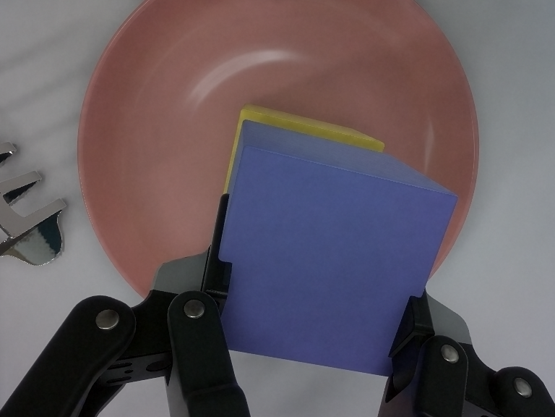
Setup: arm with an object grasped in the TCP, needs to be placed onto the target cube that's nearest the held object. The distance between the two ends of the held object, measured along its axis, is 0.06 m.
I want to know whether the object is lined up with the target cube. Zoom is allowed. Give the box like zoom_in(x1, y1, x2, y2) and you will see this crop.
zoom_in(140, 40, 450, 350)
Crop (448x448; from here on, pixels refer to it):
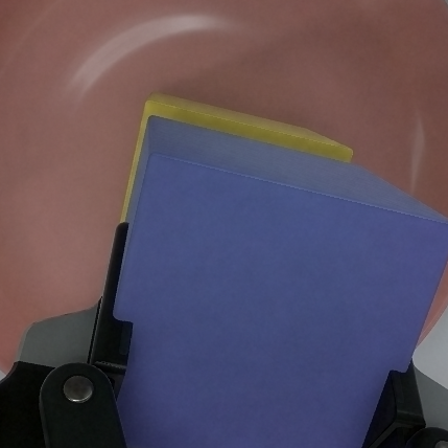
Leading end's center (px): x=229, y=243
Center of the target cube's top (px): x=225, y=229
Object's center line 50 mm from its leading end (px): x=259, y=316
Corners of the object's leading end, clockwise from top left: x=148, y=113, x=361, y=165, x=300, y=357, x=102, y=318
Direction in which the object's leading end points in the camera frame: [-0.07, -0.30, 0.95]
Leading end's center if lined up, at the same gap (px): x=227, y=233
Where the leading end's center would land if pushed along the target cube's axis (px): x=227, y=238

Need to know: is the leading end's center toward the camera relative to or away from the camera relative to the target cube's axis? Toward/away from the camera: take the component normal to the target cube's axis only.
Away

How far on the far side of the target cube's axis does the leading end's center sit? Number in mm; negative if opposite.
3

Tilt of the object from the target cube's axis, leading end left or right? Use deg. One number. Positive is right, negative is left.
-1

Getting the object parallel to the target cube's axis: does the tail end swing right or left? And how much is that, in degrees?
Left, 1°

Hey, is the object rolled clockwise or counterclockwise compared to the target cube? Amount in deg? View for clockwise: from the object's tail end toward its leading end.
Clockwise, 1°

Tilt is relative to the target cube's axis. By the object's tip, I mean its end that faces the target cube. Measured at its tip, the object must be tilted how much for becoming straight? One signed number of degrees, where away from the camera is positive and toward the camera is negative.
+3°

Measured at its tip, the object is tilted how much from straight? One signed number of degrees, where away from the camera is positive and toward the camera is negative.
-3°
